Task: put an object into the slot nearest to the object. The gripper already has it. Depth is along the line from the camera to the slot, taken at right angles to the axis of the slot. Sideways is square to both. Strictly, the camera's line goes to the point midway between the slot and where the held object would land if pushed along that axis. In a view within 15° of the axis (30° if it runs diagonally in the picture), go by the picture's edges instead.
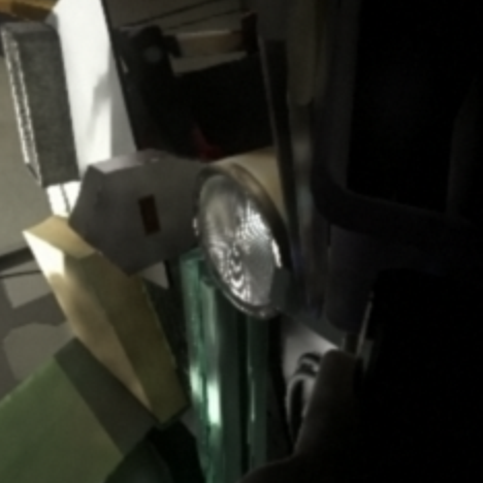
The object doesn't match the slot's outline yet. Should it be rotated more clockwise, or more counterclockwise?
It should be rotated more counterclockwise.

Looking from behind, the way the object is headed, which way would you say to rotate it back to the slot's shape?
Counterclockwise.

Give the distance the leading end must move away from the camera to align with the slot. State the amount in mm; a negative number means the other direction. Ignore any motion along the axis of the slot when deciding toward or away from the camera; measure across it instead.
4.8

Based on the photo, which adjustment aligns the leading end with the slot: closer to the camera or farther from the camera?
Farther

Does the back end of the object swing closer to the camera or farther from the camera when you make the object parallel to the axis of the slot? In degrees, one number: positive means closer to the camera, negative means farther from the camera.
1
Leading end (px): (272, 282)
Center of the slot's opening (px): (149, 215)
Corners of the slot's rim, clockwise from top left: (139, 200), (153, 196), (159, 229), (146, 234)
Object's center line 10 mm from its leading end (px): (293, 294)
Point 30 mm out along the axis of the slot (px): (177, 232)
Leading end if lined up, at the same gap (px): (278, 293)
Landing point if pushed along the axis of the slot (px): (144, 207)
